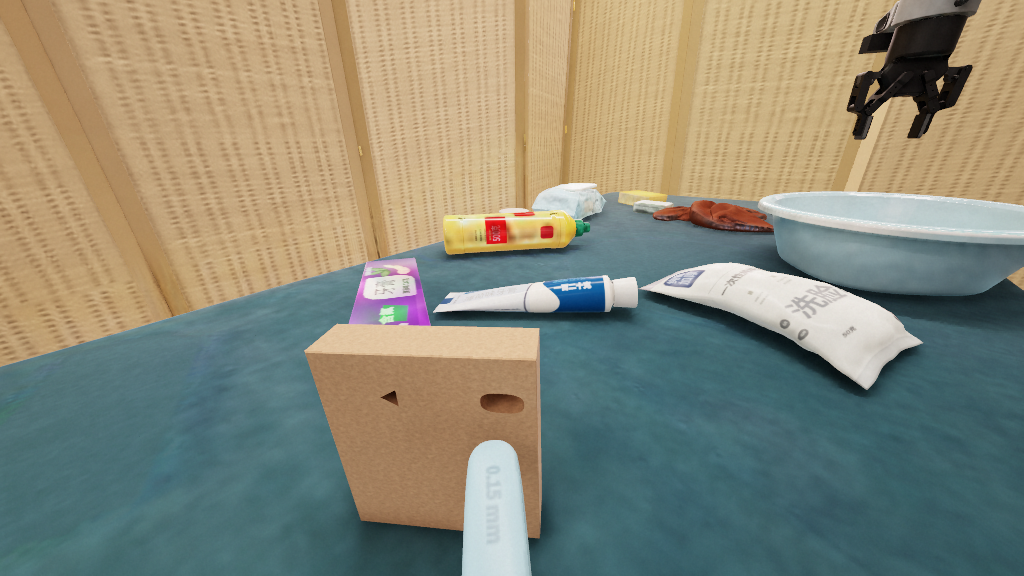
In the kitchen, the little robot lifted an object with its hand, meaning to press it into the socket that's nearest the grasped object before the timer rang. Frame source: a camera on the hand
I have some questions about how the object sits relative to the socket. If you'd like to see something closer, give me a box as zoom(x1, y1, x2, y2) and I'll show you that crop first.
zoom(340, 306, 610, 576)
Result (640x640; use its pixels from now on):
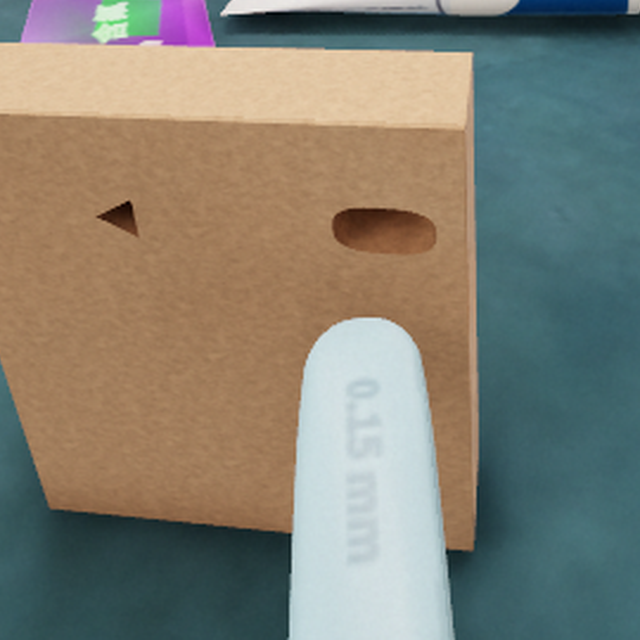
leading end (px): [363, 321]
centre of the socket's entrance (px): [384, 231]
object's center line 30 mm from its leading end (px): [363, 574]
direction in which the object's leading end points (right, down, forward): [-0.05, -0.42, 0.91]
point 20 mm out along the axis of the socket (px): [360, 341]
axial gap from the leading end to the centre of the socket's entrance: 16.2 mm
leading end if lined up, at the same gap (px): [365, 318]
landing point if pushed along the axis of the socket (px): [381, 234]
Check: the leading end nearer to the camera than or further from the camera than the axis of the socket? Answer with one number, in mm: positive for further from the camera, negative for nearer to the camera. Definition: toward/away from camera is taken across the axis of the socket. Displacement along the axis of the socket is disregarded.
0.7
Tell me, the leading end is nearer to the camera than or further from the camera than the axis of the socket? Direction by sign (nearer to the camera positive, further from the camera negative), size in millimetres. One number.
-0.7
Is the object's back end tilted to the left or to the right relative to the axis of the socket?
right
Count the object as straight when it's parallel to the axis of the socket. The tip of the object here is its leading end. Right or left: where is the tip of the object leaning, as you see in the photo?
left
